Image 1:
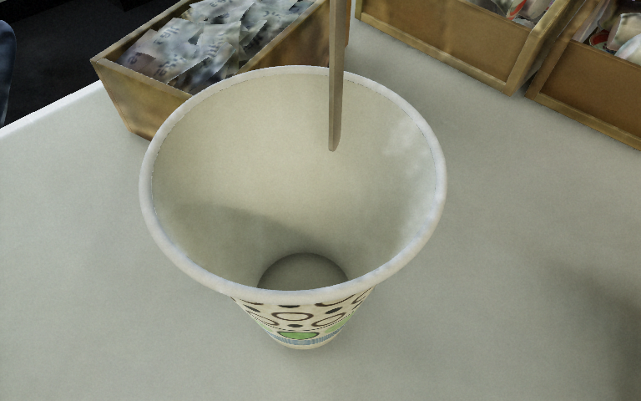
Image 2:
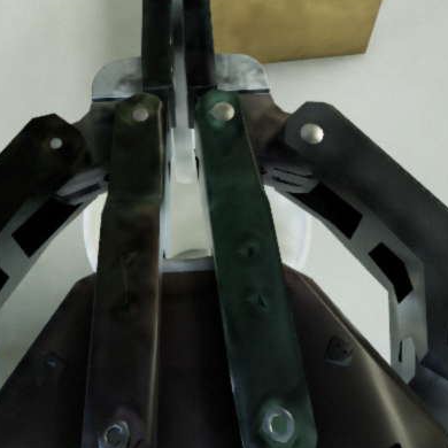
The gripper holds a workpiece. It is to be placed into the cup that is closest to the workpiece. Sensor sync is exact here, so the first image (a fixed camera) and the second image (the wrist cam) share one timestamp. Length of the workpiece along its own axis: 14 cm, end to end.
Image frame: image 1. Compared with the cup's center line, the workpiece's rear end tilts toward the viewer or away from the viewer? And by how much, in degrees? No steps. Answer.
0°
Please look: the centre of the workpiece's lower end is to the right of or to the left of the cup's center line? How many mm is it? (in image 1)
11.2 mm right
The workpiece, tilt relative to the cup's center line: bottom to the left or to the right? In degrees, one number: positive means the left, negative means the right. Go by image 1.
-1
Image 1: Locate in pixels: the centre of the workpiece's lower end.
[334, 148]
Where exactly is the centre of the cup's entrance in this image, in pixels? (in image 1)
[295, 155]
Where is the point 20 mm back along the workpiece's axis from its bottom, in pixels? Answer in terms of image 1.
[336, 89]
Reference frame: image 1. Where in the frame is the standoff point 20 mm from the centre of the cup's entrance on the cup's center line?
[291, 99]
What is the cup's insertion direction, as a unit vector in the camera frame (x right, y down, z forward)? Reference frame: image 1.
[-0.01, 0.58, 0.81]
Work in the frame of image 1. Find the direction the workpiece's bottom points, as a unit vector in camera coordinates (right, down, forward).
[0.01, 0.59, 0.81]
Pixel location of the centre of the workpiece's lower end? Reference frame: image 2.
[185, 182]
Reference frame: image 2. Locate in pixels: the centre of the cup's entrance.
[196, 210]
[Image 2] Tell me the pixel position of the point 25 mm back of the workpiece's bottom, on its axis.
[183, 151]
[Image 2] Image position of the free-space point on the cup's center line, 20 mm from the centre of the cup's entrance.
[195, 186]
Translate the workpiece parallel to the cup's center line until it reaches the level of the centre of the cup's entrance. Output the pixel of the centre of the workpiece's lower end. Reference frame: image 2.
[185, 185]
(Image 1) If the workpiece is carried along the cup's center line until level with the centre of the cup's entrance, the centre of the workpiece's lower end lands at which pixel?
[334, 154]
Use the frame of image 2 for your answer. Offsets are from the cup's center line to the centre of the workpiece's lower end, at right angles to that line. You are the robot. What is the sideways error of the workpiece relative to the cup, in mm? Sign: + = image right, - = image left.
-4.0 mm
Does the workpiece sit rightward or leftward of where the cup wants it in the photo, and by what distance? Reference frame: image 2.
Leftward, 4.0 mm
